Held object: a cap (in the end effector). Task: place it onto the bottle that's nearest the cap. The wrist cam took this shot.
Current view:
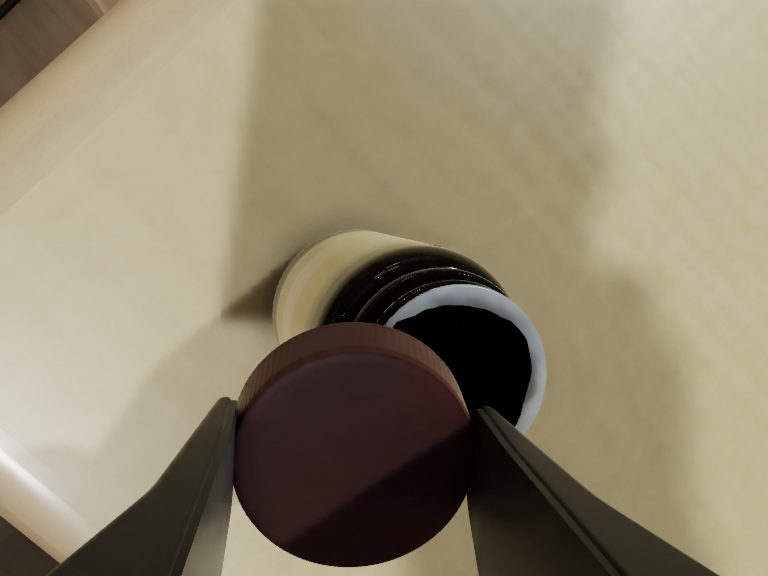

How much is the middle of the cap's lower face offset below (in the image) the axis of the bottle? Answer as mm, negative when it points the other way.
6.4

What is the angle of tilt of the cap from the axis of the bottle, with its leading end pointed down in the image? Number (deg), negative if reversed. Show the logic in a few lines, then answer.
Leading end at (351, 431)
10 mm back along its center line: (354, 459)
If it were straight, that would be at (364, 448)
The difference has a component of 10.8 px down in the image
At about 5.93 px/mm, that's 10.8 / 5.93 = 1.8 mm
Its tail end leans asin(1.8 / 10) = 10° that way, so its leading end points up in the image
Answer: -10

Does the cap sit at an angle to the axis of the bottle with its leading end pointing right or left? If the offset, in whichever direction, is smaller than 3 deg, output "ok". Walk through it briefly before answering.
Leading end at (351, 431)
10 mm back along its center line: (354, 459)
If it were straight, that would be at (364, 448)
The difference has a component of 9.8 px left
At about 5.99 px/mm, that's 9.8 / 5.99 = 1.6 mm
Its tail end leans asin(1.6 / 10) = 9° that way, so its leading end points right
Answer: right

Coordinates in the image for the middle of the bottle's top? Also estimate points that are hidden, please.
(458, 380)

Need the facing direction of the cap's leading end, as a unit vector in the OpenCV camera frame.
[-0.10, -0.30, 0.95]

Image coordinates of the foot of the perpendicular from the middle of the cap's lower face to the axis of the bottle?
(469, 387)

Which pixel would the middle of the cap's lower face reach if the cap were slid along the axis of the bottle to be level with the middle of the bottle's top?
(344, 422)

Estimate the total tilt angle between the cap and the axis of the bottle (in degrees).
14
